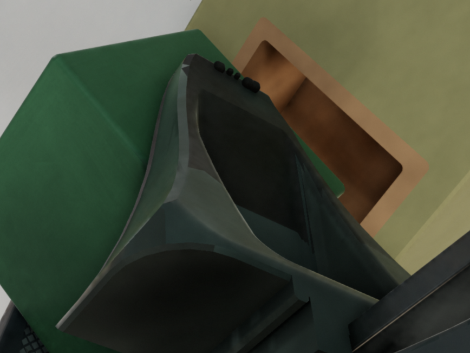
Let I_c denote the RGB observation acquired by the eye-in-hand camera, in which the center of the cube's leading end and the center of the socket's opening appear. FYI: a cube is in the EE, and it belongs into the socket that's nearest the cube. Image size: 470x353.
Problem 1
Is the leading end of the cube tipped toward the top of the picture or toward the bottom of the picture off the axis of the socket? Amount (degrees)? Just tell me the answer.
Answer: 14° up
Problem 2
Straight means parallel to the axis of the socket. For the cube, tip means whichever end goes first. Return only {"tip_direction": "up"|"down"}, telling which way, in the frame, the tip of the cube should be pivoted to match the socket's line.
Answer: {"tip_direction": "down"}
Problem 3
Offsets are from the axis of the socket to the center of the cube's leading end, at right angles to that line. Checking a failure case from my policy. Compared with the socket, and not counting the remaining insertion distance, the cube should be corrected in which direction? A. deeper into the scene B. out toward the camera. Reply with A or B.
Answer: B
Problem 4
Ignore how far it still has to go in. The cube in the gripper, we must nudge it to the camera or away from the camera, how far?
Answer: To the camera, 3.8 mm.
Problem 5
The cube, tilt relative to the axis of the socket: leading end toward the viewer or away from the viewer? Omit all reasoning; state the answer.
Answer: away
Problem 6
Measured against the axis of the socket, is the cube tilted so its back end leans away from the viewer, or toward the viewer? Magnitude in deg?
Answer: 7° toward
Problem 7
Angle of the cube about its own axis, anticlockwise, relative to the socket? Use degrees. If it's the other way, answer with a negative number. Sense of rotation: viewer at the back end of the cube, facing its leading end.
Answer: -10
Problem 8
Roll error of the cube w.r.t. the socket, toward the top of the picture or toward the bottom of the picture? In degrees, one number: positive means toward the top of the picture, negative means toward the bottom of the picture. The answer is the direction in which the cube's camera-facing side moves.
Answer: -10
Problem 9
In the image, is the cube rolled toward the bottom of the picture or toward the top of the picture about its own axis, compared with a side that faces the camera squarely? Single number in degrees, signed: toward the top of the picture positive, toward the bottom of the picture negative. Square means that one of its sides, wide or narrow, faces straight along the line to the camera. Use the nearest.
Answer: 18
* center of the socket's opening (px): (273, 176)
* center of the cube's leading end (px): (209, 172)
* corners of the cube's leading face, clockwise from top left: (199, 24), (349, 187), (218, 309), (96, 160)
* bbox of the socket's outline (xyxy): [171, 37, 404, 321]
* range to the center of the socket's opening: 19.4 cm
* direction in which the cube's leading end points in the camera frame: [0.56, -0.18, 0.81]
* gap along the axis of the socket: 20.5 mm
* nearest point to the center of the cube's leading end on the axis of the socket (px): (221, 178)
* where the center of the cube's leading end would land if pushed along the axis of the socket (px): (260, 170)
